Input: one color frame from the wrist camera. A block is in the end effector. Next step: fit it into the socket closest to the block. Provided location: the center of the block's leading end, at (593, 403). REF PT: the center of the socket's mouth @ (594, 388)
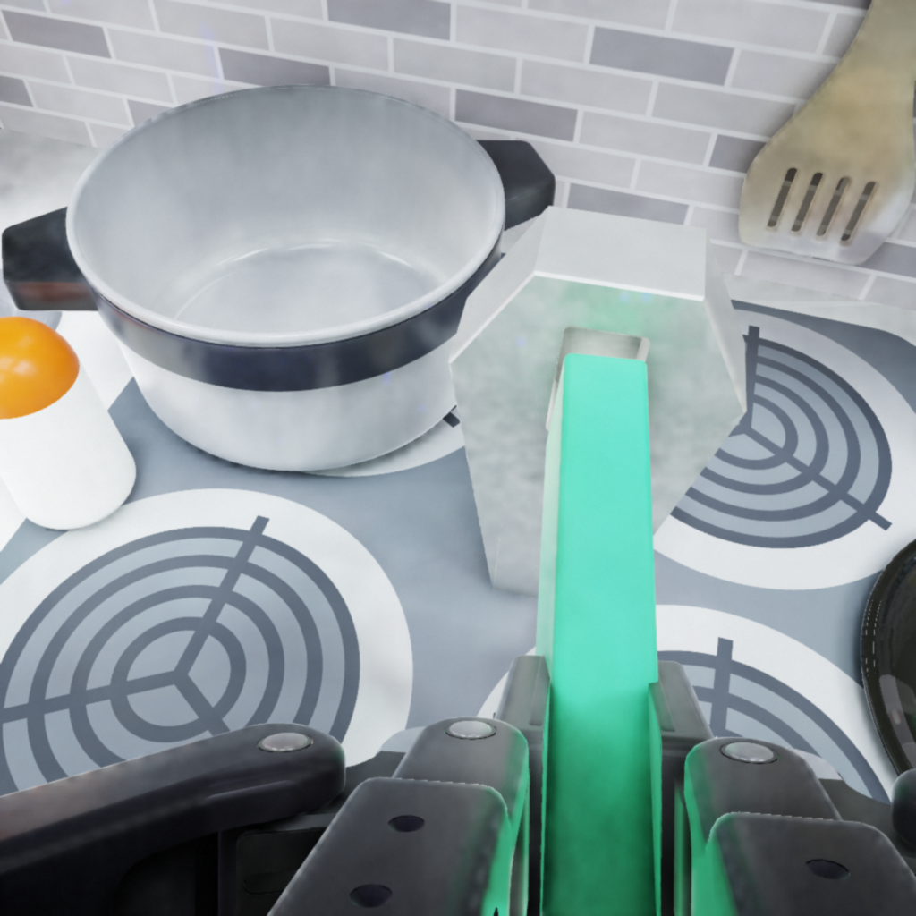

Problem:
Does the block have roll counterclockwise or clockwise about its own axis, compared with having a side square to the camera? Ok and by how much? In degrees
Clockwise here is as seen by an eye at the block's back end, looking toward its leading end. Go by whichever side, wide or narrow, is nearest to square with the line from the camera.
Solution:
clockwise, 9°

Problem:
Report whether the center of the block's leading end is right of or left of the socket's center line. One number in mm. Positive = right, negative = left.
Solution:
0.2

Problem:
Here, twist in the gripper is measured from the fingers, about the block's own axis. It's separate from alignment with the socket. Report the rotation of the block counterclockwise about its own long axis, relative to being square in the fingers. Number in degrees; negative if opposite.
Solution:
-9

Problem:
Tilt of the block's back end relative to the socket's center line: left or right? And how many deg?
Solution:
right, 5°

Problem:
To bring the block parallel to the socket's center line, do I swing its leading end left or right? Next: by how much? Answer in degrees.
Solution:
right, 5°

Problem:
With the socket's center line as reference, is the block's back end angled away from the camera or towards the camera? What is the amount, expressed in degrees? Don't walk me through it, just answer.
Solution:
away, 4°

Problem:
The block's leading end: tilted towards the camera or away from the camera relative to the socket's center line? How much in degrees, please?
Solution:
towards, 4°

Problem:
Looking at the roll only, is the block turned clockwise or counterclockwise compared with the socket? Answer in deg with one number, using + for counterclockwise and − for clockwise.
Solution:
-1
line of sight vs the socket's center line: 45°
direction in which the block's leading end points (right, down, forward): [0.10, -0.81, 0.57]
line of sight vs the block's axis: 51°
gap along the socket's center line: 4.1 mm
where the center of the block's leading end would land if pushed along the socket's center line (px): (595, 388)
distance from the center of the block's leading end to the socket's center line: 0.2 mm
